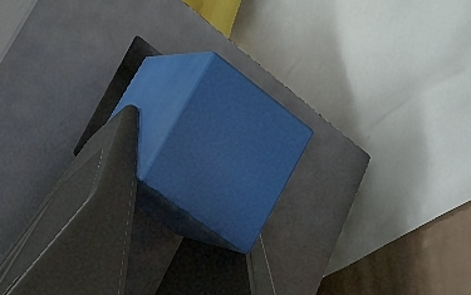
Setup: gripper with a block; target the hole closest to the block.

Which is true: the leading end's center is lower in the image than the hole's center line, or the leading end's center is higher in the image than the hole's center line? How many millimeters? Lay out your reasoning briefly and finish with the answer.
Leading end at (162, 146), hole at (158, 131)
Gap along the axis ≈ 2.2 mm
Pushed straight in, it lands at (156, 147)
Its miss has a component of 15.6 px down in the image
Scale that way ≈ 5.06 px/mm
Offset = 15.6 / 5.06 = 3.1 mm
Answer: 3.1 mm lower
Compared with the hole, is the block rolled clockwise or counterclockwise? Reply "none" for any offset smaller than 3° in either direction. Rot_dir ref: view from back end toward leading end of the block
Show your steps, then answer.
Across its leading end, its midline runs from (129, 203) to (193, 92)
Matched to the hole, that would run from (129, 203) to (193, 92)
So it's rolled about 0°
Answer: none
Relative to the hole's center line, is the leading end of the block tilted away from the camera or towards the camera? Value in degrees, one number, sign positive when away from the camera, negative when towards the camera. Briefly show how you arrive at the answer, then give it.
If it were straight, the block would be seen about 33° from end-on
It's seen about 28° from end-on
Its back end leans 33 - 28 = 5° towards the camera, so its leading end points away from the camera
Answer: 5
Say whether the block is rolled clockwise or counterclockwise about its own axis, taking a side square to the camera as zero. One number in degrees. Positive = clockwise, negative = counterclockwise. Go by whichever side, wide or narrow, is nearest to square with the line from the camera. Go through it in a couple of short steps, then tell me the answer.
Across its leading end, its midline runs from (129, 203) to (193, 92)
Square to the camera, that would run from (155, 212) to (169, 81)
So it's rolled about 27° clockwise
Answer: 27
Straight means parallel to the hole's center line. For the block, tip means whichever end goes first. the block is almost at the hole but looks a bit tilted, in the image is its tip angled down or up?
its tip is angled up.
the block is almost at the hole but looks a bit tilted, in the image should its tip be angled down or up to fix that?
its tip should be angled down.
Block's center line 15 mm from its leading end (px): (200, 150)
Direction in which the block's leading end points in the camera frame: [-0.44, -0.02, 0.90]
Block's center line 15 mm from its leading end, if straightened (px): (207, 142)
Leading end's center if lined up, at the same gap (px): (164, 130)
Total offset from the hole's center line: 3.2 mm
